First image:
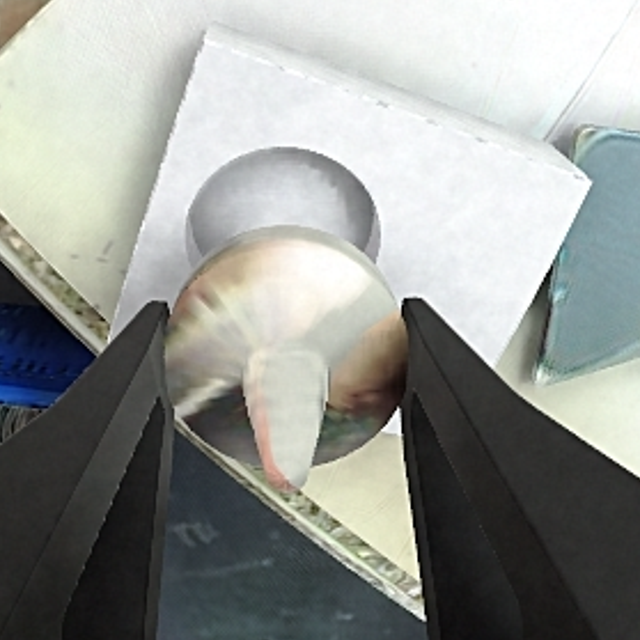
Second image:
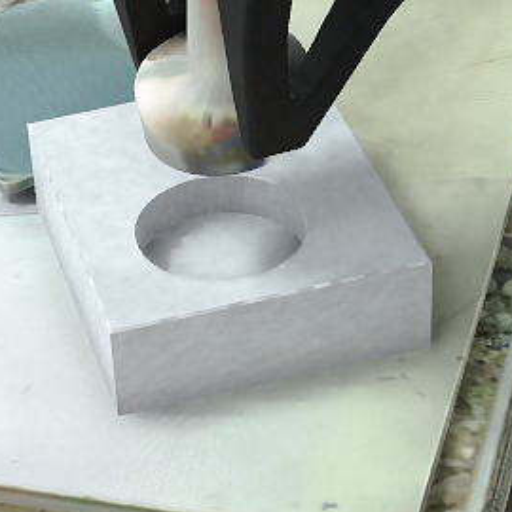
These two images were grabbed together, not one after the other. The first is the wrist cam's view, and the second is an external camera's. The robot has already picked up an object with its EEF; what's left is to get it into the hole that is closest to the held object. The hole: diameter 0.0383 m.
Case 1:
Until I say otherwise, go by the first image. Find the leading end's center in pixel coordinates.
(285, 332)
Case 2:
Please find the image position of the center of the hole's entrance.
(282, 240)
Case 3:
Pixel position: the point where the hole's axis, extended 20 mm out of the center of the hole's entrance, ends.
(284, 290)
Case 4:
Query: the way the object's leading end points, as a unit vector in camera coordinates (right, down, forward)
[-0.02, -0.15, 0.99]
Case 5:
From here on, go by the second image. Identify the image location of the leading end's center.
(229, 120)
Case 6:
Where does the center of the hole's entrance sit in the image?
(220, 226)
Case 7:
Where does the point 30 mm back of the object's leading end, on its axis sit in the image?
(207, 10)
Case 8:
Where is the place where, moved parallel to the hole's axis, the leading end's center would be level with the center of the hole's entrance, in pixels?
(235, 219)
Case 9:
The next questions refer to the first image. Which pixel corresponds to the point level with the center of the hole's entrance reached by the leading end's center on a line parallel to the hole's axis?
(283, 258)
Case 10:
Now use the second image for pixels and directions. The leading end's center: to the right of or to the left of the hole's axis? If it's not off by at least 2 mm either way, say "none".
Right
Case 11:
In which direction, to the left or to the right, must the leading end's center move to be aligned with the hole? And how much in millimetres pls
Left, 3.2 mm
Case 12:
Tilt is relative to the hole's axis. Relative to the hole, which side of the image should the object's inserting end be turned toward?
Left
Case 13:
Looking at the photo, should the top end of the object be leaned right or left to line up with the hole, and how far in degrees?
Right, 6°
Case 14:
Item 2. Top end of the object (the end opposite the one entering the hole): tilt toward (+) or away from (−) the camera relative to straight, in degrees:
6°
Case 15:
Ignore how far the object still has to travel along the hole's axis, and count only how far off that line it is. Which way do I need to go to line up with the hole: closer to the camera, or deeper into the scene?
Closer to the camera.
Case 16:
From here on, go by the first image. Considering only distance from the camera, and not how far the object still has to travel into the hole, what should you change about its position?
Move it closer to the camera
